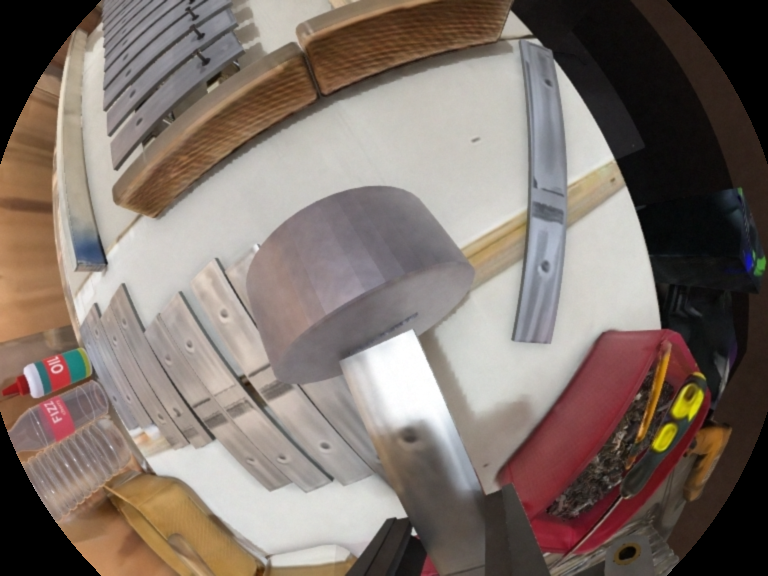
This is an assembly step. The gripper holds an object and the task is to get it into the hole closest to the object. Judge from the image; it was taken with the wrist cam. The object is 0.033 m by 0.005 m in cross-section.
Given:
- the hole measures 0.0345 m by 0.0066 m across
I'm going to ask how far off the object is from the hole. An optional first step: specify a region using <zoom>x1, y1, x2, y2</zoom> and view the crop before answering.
<zoom>250, 206, 620, 576</zoom>
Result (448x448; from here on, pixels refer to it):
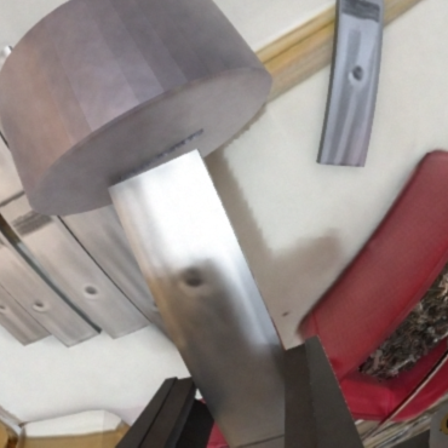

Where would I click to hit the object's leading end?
(152, 169)

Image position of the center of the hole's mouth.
(159, 156)

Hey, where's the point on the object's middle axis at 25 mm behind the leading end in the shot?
(182, 239)

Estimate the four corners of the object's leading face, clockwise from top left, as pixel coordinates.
(106, 188), (197, 148), (199, 149), (112, 187)

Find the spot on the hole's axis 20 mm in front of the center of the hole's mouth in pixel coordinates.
(188, 208)

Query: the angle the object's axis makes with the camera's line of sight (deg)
83 deg

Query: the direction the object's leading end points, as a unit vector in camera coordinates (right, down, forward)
[-0.38, -0.88, 0.29]

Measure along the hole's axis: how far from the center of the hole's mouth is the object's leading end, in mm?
3 mm

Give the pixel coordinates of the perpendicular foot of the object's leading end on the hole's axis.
(164, 164)

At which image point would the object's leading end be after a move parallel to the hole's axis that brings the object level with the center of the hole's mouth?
(148, 161)

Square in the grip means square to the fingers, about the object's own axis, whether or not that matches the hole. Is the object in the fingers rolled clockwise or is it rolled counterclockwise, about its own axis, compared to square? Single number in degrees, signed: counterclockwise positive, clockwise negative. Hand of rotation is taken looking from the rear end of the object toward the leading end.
-5

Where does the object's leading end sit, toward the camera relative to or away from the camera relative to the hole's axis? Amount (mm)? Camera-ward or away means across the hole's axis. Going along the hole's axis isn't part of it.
Toward, 2 mm

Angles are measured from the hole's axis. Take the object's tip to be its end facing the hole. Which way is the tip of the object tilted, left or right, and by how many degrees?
Right, 6 degrees

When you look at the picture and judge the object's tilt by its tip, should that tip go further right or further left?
The tip should go further left.

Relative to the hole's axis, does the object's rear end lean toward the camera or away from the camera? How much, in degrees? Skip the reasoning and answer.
Away, 6 deg

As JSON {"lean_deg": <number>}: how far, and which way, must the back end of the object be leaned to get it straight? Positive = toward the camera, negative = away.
{"lean_deg": 6}
